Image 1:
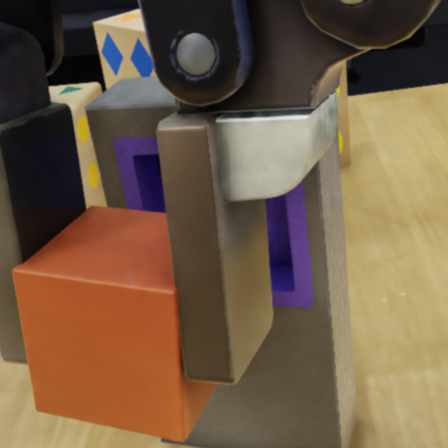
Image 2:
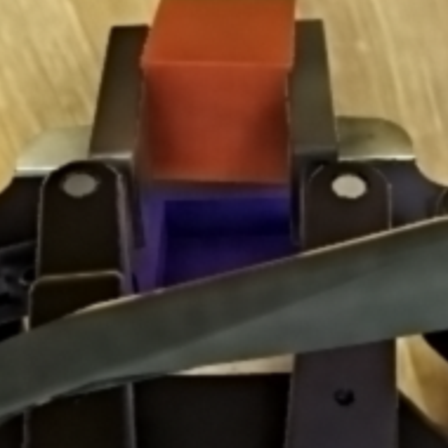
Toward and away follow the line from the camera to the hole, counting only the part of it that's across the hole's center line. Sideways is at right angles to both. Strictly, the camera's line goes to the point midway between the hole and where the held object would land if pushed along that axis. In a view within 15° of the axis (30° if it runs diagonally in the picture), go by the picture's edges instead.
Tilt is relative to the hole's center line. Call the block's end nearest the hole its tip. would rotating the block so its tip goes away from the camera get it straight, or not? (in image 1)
no
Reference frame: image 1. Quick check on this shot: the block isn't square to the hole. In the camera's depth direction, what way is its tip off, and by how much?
Away from the camera, 3°
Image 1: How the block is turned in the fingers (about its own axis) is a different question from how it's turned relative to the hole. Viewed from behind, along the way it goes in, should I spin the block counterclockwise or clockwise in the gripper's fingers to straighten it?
counterclockwise
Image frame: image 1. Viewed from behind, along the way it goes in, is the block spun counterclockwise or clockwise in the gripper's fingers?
clockwise
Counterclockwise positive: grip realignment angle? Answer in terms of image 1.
+5°
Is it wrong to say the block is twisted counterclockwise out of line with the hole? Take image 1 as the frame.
Yes
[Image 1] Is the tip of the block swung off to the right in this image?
Yes.
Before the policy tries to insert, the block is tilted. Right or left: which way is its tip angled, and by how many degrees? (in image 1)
Right, 3 degrees
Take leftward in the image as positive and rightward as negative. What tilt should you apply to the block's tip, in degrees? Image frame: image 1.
3°
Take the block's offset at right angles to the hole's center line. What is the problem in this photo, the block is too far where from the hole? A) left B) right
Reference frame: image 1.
A
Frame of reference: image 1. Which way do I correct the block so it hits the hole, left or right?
right
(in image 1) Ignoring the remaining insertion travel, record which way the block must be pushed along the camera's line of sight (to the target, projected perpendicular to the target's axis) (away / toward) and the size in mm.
Away, 2.0 mm
